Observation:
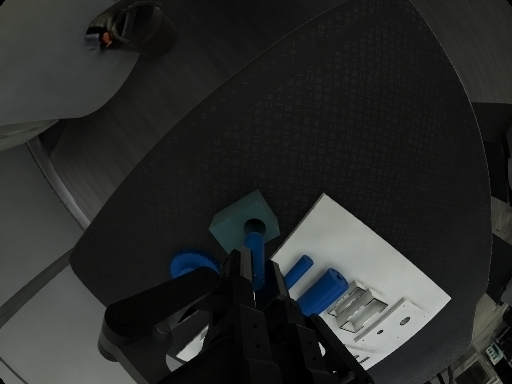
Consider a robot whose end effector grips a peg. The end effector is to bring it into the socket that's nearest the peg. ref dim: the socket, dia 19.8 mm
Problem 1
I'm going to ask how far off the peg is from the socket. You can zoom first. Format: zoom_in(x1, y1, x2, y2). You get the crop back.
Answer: zoom_in(210, 180, 310, 280)
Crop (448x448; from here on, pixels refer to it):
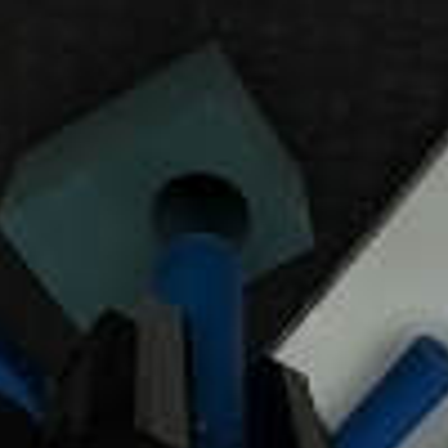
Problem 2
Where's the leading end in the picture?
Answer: (198, 267)
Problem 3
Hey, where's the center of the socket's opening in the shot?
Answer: (199, 218)
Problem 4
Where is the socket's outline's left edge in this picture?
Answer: (148, 216)
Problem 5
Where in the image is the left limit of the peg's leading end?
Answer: (154, 265)
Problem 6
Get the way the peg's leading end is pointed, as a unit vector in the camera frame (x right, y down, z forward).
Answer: [0.02, -0.40, 0.92]
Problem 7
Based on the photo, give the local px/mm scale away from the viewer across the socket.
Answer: 4.6
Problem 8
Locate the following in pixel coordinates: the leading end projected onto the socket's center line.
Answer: (198, 248)
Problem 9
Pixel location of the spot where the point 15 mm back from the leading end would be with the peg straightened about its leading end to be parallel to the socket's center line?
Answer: (196, 310)
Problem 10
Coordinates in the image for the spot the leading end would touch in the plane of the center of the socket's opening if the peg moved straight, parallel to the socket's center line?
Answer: (199, 236)
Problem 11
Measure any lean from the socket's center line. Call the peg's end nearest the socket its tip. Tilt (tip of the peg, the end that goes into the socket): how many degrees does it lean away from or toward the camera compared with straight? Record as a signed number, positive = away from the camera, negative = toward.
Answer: -6.0°
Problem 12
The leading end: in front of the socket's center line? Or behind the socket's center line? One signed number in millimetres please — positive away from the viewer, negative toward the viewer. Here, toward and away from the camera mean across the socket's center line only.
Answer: 4
